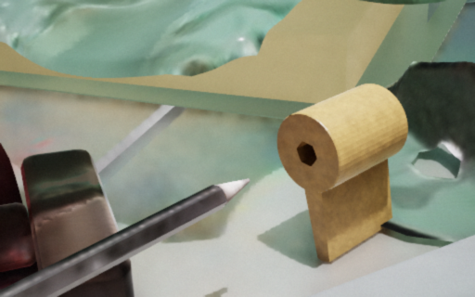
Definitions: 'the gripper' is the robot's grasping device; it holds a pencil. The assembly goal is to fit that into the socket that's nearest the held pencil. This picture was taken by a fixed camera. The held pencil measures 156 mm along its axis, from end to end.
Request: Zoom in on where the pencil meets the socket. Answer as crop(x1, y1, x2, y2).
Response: crop(140, 60, 350, 270)
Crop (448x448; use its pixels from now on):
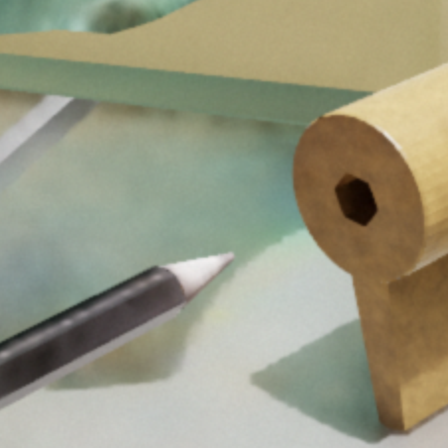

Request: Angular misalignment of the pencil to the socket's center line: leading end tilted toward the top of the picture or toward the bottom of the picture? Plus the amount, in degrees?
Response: Up, 1 degree

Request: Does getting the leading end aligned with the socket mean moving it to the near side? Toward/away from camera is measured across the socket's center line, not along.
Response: No

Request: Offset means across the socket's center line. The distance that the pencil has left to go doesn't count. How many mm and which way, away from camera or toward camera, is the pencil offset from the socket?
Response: 2 mm toward the camera.

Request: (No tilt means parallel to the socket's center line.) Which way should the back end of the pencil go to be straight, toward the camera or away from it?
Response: Away from the camera, by 2°.

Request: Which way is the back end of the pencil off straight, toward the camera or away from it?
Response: Toward the camera, by 2°.

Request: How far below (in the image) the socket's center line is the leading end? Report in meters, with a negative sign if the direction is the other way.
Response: 0.000

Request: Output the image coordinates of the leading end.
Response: (232, 256)

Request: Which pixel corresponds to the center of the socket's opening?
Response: (355, 199)

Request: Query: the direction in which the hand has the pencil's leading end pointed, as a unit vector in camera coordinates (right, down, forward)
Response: [0.70, -0.33, 0.63]

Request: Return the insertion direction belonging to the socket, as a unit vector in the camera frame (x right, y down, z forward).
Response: [0.73, -0.32, 0.60]

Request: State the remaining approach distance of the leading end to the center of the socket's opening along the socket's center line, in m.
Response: 0.026 m

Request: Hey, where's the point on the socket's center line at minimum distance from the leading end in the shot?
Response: (227, 260)

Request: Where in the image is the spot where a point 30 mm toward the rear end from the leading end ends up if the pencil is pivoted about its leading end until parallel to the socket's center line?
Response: (60, 337)

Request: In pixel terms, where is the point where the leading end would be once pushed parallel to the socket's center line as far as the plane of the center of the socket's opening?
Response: (361, 194)
